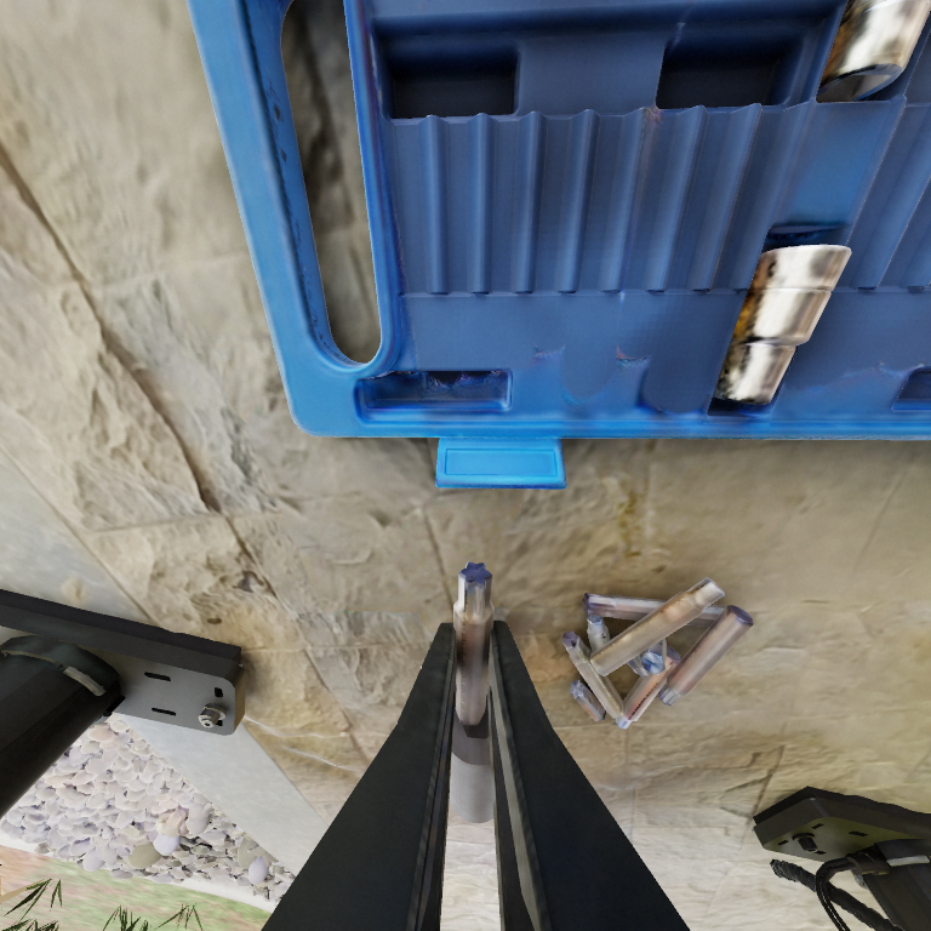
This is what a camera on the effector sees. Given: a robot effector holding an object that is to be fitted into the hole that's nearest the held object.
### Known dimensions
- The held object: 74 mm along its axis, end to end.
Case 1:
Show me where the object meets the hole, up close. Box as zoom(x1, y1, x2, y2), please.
zoom(380, 620, 530, 770)
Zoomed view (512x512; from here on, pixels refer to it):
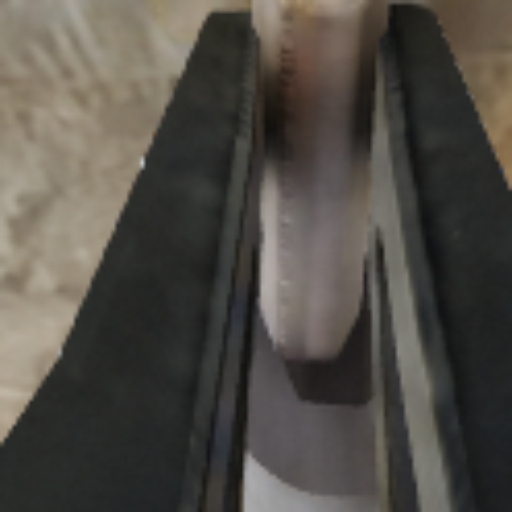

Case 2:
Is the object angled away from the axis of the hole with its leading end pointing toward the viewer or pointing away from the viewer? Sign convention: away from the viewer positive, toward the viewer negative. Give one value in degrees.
6

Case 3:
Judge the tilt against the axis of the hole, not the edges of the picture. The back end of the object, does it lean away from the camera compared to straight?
No

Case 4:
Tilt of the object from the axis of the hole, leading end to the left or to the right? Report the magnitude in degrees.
1 degree left

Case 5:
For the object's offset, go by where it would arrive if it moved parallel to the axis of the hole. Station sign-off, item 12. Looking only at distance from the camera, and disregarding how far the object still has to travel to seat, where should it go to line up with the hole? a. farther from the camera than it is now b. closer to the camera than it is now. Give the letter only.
b

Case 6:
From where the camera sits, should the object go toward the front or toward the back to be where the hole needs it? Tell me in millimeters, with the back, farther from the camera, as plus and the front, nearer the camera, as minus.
-2 mm

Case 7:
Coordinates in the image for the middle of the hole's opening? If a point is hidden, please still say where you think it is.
(335, 333)

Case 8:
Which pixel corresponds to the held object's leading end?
(308, 308)

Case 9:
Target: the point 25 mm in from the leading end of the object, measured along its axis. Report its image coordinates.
(313, 191)

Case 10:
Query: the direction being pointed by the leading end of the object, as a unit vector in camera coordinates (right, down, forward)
[-0.01, 0.86, 0.51]

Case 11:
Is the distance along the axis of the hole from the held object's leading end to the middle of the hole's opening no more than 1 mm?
Yes

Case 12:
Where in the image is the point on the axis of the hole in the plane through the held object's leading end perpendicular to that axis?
(335, 329)

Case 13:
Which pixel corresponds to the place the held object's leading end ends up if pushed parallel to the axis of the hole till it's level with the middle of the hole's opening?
(308, 313)

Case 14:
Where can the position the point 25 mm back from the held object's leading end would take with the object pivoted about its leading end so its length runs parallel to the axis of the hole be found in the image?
(308, 161)

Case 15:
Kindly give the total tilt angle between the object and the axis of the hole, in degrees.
6

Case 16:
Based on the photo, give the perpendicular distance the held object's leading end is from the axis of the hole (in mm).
3
